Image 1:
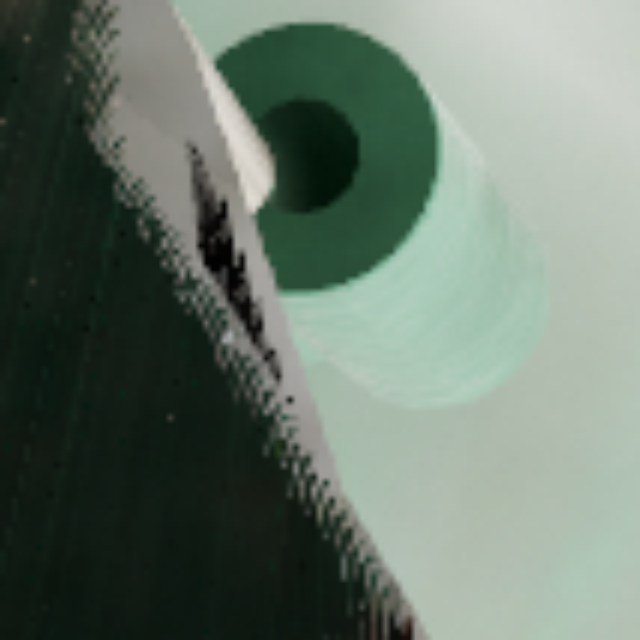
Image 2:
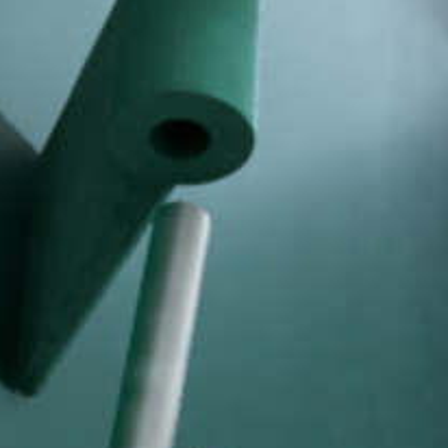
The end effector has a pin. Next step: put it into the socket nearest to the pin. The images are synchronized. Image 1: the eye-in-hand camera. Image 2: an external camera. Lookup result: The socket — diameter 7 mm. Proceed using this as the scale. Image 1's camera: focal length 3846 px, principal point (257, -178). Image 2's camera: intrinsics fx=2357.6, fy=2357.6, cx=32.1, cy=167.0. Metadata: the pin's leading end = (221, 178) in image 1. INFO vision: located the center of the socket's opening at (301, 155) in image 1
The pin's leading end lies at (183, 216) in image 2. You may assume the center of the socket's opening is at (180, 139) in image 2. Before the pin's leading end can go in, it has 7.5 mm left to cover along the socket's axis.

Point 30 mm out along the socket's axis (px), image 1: (169, 22)
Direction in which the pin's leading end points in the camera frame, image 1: [0.22, 0.41, 0.88]
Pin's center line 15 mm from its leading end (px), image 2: (163, 322)
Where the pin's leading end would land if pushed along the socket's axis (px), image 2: (186, 162)
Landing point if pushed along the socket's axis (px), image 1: (253, 207)
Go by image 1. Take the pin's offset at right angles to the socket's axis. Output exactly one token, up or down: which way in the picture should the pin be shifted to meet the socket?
up
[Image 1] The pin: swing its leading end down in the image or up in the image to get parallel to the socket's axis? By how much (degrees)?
6 deg up
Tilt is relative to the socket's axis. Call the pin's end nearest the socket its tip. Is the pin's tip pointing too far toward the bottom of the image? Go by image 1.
Yes
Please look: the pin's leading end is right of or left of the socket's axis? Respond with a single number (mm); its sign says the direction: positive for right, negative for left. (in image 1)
-2.9
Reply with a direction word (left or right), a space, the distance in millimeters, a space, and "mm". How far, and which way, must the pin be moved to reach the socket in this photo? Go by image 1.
right 2.9 mm
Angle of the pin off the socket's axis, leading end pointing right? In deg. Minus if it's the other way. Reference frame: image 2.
5
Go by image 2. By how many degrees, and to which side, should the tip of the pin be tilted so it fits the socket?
5° to the left
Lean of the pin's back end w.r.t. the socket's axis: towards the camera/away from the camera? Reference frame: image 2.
Towards
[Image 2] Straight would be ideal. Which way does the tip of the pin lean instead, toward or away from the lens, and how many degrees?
Away from the lens, 4°
